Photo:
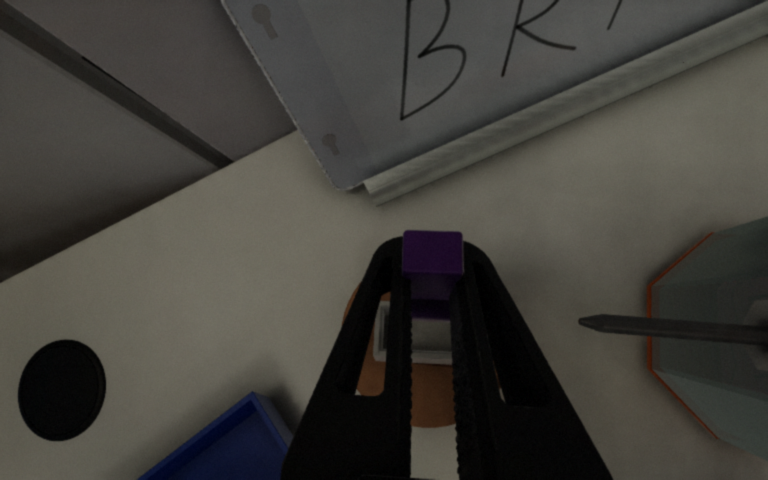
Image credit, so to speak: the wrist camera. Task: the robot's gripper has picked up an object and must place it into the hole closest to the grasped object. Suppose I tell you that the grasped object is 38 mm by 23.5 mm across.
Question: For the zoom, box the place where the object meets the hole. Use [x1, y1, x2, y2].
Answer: [220, 180, 520, 480]
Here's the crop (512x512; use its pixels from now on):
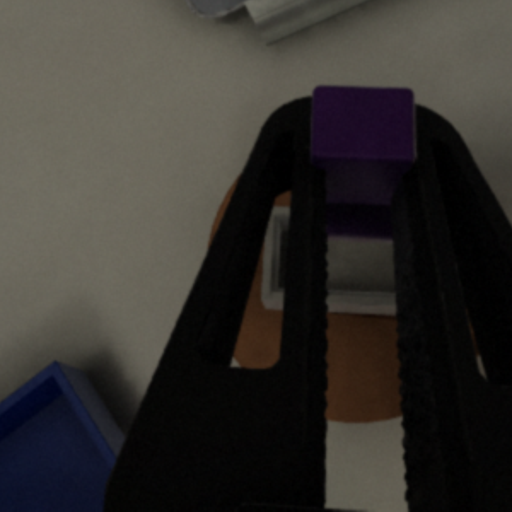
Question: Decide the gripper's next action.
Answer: Swing the object's rear end 6° to the left and 13° toward the bottom of the picture, pivoting on its leading end. Roll it 4° clockwise, as seen from its rear end. Shift the object 2 mm to the right and 1 mm toward the bottom of the picture. Then slide it straight in.
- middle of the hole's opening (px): (349, 268)
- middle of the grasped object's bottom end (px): (340, 267)
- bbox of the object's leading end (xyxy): [265, 221, 414, 316]
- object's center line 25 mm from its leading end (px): (343, 247)
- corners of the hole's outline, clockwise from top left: (282, 216), (425, 229), (419, 323), (274, 306)
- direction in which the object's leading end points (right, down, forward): [0.04, 0.38, 0.92]
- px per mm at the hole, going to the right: 3.7
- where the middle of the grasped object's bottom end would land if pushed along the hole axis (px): (342, 265)
